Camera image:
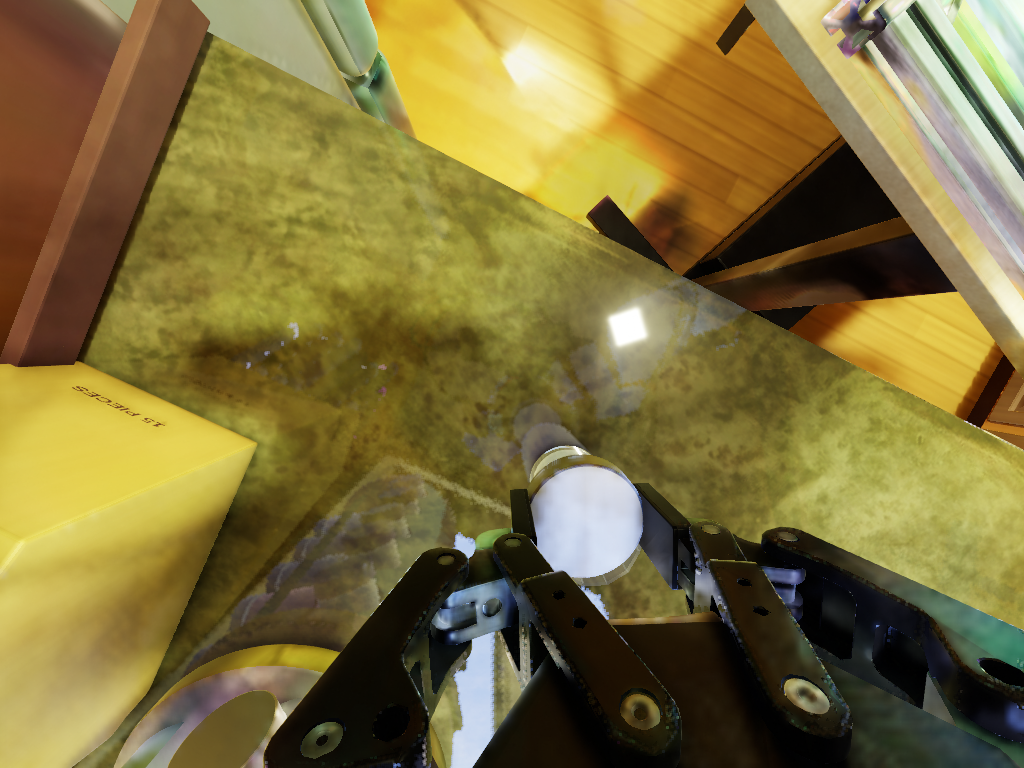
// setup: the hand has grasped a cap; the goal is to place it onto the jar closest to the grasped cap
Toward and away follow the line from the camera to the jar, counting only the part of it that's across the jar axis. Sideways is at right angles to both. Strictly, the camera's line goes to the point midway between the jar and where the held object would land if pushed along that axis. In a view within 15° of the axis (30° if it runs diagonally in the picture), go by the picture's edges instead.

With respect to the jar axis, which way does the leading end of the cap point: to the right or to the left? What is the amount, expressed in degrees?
0 deg
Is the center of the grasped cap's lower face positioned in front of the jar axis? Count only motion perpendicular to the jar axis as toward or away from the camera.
yes
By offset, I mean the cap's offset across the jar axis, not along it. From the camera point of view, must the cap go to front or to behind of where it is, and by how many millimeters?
To behind, 17.0 mm
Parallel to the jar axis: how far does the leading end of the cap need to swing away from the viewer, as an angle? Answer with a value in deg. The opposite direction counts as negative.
0
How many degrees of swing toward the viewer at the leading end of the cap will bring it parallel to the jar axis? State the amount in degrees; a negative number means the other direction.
0
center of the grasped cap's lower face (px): x=578, y=508
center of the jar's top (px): x=594, y=541
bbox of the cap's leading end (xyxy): [522, 453, 634, 561]
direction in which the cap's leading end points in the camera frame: [-0.03, -0.09, 1.00]
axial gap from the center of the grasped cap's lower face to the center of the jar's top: 2.5 mm
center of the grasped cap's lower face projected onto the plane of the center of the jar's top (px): x=577, y=505
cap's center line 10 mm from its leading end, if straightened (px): x=584, y=519
